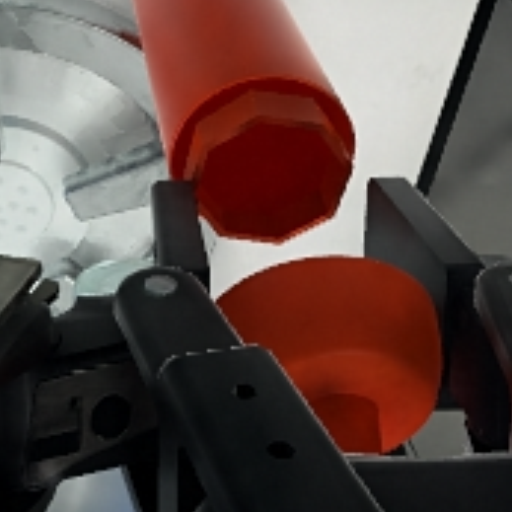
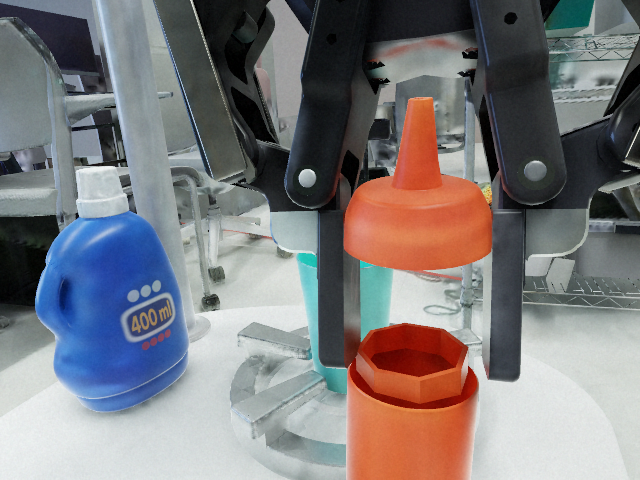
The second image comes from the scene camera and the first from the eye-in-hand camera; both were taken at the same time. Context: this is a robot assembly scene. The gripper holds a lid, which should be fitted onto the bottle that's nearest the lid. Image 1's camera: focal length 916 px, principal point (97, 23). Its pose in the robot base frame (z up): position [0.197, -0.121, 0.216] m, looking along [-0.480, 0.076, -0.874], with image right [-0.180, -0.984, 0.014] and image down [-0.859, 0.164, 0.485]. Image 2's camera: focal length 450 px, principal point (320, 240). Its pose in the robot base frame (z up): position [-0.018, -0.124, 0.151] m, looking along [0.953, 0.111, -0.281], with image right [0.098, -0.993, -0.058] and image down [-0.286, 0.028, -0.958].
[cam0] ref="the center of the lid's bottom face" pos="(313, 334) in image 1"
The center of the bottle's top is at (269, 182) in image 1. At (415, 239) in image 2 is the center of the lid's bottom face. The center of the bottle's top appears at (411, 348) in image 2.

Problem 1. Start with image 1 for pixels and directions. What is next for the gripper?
Swing the lid's rear end 6° closer to the camera, pivoting on its leading end. Shift the lid 4 mm closer to the camera. Then guide it straight on.
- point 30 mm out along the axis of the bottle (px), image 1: (305, 312)
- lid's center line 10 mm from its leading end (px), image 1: (328, 395)
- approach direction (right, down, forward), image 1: [-0.01, -0.49, 0.87]
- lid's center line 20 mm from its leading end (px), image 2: (414, 156)
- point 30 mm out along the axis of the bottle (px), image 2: (411, 240)
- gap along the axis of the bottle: 31 mm
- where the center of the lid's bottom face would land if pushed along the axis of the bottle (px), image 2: (415, 355)
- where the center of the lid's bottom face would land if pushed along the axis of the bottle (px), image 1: (275, 197)
